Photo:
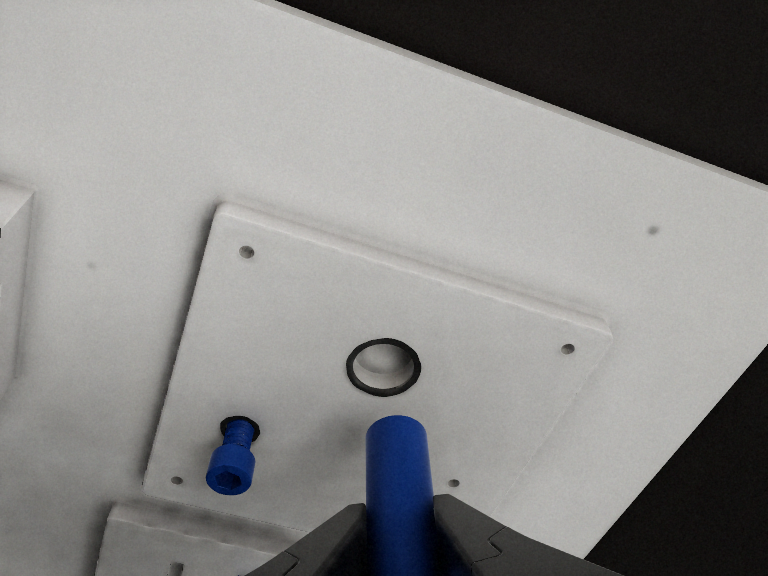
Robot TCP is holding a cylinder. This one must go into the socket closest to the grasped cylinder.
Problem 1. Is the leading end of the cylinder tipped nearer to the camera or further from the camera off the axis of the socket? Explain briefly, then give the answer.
If it were straight, the cylinder would be seen about 46° from end-on
It's seen about 44° from end-on
Its tail end leans 46 - 44 = 2° nearer to the camera, so its leading end points further from the camera
=> Further
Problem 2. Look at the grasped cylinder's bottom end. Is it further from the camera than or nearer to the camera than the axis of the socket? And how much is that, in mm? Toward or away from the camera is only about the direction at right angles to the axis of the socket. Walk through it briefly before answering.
Leading end at x=396, y=437, socket at x=383, y=367
Gap along the axis ≈ 19.9 mm
Pushed straight in, it lands at x=395, y=385
Its miss has a component of 18.0 px further from the camera
Scale that way ≈ 2.68 px/mm
Offset = 18.0 / 2.68 = 6.7 mm
=> 6.7 mm further
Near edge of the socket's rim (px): x=383, y=343
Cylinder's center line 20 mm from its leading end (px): x=399, y=496
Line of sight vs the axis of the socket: 41 deg
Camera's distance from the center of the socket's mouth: 20.2 cm
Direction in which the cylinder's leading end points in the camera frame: [-0.03, -0.53, 0.85]
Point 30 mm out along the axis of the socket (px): x=383, y=448
